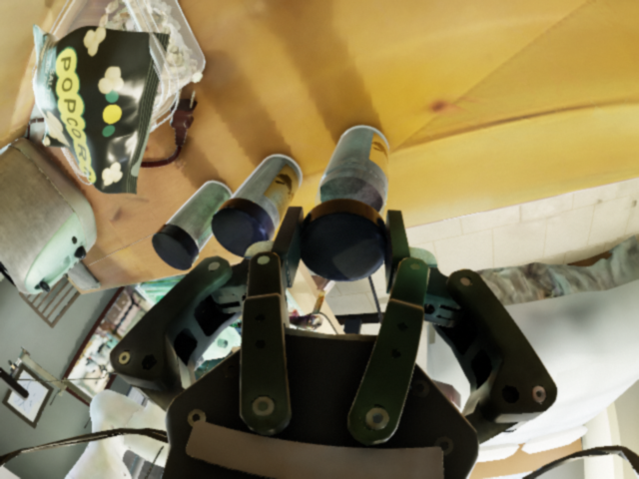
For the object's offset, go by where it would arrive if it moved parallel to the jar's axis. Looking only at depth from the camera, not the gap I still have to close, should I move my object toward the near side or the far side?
Toward the near side.

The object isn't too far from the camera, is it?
Yes, it is.

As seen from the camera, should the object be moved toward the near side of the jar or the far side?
near

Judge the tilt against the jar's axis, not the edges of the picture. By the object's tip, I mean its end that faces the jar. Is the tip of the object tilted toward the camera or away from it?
away

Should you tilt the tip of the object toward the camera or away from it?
toward

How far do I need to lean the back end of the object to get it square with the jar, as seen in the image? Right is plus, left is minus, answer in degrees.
-7°

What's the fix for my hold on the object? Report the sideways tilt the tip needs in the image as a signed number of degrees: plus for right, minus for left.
7°

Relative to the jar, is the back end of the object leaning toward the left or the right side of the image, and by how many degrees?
Toward the right side, 7 degrees
